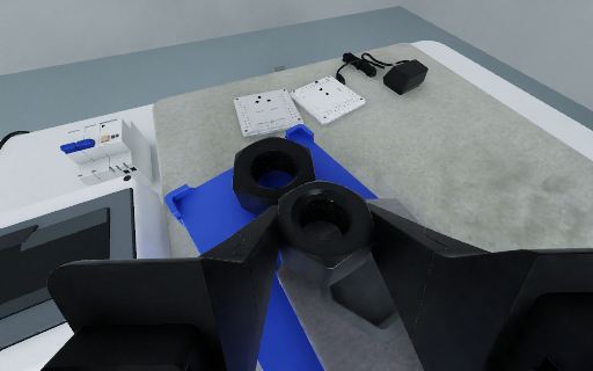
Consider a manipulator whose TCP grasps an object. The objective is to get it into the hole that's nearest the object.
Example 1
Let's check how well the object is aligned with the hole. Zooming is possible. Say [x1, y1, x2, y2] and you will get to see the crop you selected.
[120, 51, 440, 371]
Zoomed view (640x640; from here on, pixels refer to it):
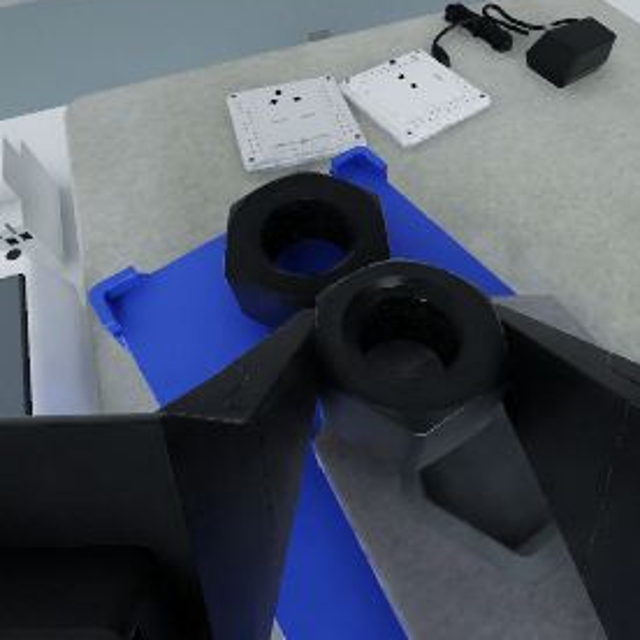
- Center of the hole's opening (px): x=503, y=439
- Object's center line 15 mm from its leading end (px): x=404, y=353
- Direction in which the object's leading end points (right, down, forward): [0.02, 0.67, 0.74]
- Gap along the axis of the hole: 3.6 mm
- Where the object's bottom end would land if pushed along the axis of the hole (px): x=399, y=387
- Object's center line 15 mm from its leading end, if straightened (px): x=406, y=362
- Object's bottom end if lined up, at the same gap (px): x=507, y=436
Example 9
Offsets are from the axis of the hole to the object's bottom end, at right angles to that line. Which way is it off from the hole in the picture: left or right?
Left
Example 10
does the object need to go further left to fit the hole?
no
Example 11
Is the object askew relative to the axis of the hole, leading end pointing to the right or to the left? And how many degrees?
Right, 1 degree
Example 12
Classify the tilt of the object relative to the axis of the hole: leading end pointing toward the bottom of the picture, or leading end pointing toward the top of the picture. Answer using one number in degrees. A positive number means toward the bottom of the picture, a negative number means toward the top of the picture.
9
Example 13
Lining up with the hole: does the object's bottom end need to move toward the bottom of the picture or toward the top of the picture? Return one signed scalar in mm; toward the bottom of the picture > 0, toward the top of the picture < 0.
13.7
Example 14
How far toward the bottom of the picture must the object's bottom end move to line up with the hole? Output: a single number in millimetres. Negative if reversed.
13.7
